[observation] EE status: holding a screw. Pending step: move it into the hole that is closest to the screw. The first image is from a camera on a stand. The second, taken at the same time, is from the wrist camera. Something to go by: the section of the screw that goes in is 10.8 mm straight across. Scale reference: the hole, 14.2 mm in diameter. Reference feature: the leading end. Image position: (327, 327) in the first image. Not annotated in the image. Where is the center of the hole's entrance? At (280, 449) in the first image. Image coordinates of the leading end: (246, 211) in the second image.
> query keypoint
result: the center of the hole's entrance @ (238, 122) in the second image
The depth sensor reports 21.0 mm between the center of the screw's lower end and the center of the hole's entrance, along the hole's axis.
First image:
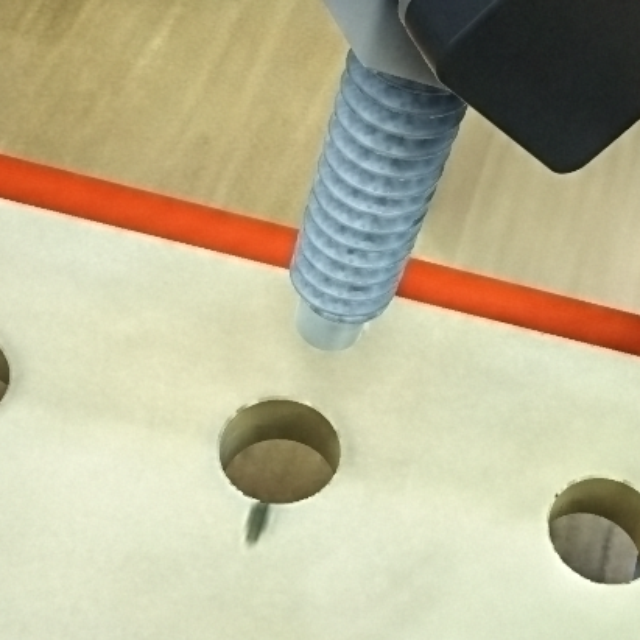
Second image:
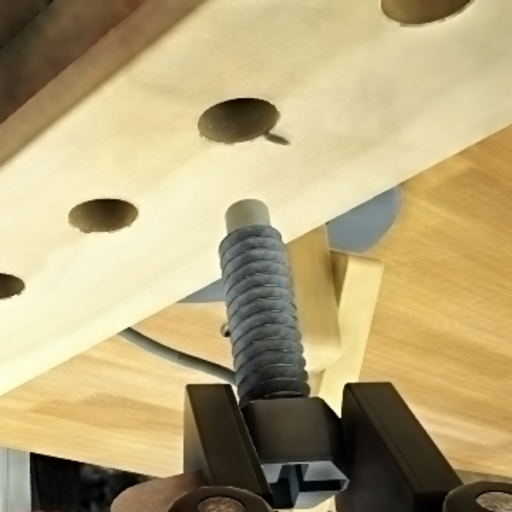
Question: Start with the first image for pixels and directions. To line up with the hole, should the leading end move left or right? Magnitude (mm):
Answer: 4.5 mm left
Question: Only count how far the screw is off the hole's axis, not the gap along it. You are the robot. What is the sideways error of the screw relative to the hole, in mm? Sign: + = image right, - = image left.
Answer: +4.5 mm
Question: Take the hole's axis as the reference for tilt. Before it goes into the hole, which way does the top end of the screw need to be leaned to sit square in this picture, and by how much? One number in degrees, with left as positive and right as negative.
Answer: 9°
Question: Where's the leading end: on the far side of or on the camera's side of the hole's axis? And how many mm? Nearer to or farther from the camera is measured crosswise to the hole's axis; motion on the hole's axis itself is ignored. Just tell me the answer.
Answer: 3.5 mm to the far side
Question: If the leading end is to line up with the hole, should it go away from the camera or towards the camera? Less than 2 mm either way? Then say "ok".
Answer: Towards
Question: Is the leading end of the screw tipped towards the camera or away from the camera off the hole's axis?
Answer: Towards
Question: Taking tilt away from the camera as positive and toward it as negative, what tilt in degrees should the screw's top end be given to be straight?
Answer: -4°
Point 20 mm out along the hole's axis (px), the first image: (282, 356)
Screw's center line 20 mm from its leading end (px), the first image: (369, 197)
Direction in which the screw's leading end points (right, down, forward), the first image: [-0.32, 0.54, 0.78]
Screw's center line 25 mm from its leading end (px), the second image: (265, 336)
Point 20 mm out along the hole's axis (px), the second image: (248, 221)
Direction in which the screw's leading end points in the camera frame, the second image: [-0.03, -0.87, 0.49]
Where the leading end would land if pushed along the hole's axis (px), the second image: (234, 104)
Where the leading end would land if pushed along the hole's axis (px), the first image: (319, 426)
